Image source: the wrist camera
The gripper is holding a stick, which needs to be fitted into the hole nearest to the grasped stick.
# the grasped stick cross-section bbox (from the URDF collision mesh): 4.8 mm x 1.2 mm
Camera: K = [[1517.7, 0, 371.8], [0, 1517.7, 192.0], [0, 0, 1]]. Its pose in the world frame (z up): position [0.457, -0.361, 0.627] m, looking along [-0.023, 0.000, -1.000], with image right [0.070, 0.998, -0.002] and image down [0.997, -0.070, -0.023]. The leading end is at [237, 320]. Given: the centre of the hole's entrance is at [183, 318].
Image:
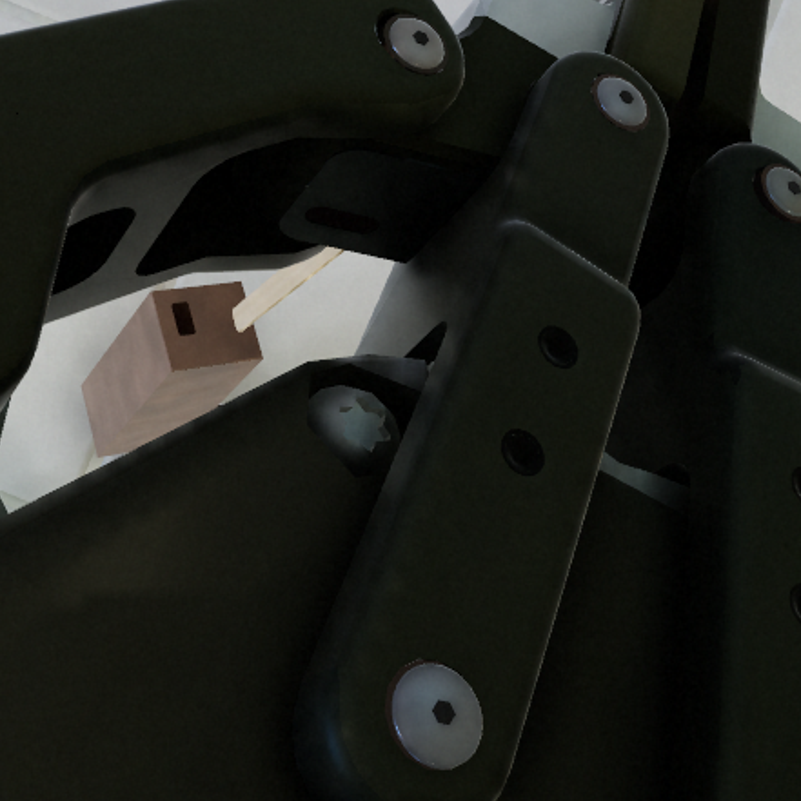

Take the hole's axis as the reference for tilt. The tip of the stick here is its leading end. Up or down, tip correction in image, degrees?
Down 10°
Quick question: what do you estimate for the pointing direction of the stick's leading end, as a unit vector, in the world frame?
[0.26, -0.39, -0.88]
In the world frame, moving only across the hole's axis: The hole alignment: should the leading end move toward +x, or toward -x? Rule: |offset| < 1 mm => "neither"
-x
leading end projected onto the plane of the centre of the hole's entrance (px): [205, 356]
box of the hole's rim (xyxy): [170, 301, 196, 336]
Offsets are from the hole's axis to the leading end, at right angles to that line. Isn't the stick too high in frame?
No
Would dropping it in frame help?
No
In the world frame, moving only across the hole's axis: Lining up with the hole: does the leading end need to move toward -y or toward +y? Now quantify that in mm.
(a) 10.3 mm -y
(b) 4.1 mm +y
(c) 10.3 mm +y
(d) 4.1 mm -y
d
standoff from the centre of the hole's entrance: 18.8 mm
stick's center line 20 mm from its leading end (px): [268, 294]
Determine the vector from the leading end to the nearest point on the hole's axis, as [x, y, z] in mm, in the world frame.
[-8.0, -4.1, -1.8]
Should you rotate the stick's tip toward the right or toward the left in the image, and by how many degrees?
Toward the left, 3°
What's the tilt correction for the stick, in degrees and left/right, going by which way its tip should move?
3° left
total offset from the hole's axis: 9.2 mm
